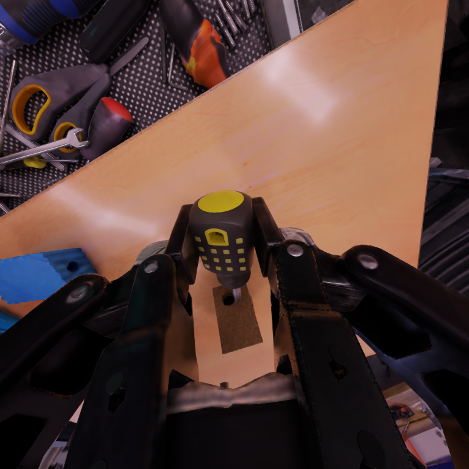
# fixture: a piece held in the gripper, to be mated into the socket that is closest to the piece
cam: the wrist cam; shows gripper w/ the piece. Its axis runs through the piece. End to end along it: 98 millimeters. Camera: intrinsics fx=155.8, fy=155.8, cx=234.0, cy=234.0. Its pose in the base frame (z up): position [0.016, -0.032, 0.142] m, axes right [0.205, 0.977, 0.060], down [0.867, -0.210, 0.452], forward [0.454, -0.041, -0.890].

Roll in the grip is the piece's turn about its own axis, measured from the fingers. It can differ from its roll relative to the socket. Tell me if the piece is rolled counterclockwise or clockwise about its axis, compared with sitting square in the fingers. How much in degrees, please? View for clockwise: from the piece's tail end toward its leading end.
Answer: Can't tell exactly from this view: somewhere between 30° clockwise and 8° counterclockwise. A closer look or another angle would help.

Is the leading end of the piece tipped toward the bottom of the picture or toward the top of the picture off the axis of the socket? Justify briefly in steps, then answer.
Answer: Leading end at (239, 302)
50 mm back along its center line: (232, 264)
If it were straight, that would be at (234, 282)
The difference has a component of 18.8 px toward the top of the picture
At about 1.53 px/mm, that's 18.8 / 1.53 = 12.3 mm
Its tail end leans asin(12.3 / 50) = 14° that way, so its leading end points toward the bottom of the picture
=> down

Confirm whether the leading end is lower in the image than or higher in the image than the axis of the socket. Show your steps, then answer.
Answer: Leading end at (239, 302), socket at (228, 298)
Gap along the axis ≈ 10.4 mm
Pushed straight in, it lands at (239, 304)
Its miss has a component of 6.2 px toward the bottom of the picture
Scale that way ≈ 1.15 px/mm
Offset = 6.2 / 1.15 = 5.4 mm
=> lower

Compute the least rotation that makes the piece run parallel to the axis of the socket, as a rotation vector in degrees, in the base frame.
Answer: [1, 14, 0]

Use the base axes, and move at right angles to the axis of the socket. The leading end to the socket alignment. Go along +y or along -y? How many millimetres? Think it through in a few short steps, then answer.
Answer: Move right ≈ -10.6 mm, along [0.13, 0.99, 0.10]
Move toward the bottom of the picture ≈ -5.4 mm, along [0.44, -0.15, 0.89]
y: -10.6 × 0.99 + -5.4 × -0.15 = -9.7 mm
=> 9.7 mm -y

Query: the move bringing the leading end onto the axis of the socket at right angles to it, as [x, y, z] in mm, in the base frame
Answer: [-3.8, -9.7, -5.8]

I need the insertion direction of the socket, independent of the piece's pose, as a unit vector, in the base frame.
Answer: [0.89, -0.07, -0.45]

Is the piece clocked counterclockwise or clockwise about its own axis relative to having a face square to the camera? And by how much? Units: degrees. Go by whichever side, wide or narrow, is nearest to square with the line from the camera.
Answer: Can't tell exactly from this view: somewhere between 41° clockwise and 2° clockwise. I'd look again from closer, or from another side.

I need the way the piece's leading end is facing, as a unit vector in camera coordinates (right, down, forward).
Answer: [0.10, 0.76, 0.64]

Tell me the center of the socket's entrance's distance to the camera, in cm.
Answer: 15.8 cm
